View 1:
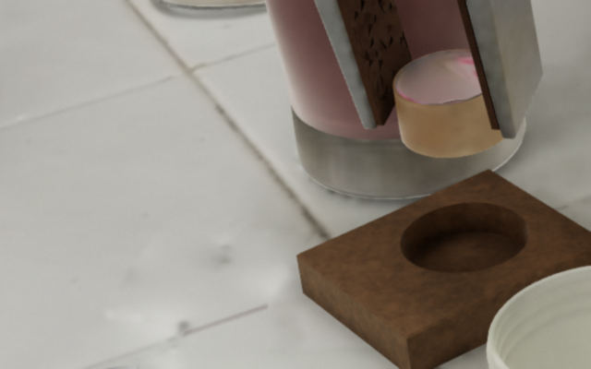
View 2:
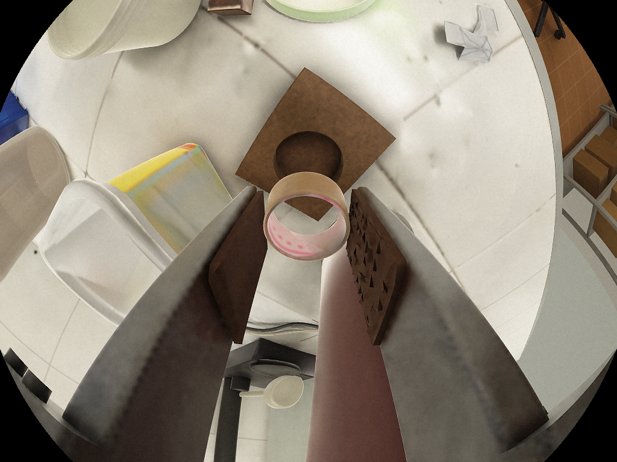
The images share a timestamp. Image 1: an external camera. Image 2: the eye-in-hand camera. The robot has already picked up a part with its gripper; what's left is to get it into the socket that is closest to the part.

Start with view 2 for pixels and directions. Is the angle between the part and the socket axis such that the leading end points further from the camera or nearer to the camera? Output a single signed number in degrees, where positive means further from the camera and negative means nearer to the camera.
4

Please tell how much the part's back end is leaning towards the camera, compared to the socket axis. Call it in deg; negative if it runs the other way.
4
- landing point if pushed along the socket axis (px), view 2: (307, 172)
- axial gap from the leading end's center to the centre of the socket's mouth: 33.4 mm
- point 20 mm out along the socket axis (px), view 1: (457, 175)
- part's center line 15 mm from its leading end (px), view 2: (306, 229)
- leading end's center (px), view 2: (306, 207)
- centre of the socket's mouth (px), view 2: (308, 165)

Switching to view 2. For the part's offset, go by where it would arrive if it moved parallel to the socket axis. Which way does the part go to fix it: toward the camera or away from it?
Toward the camera, 4.3 mm.

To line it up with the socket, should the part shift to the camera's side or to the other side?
the camera's side
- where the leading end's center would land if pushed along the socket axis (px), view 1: (471, 228)
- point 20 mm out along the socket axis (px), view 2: (307, 182)
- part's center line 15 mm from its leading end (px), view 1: (450, 80)
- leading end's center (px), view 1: (458, 126)
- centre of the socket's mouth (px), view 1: (465, 236)

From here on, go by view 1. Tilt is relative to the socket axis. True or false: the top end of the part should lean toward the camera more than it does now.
False
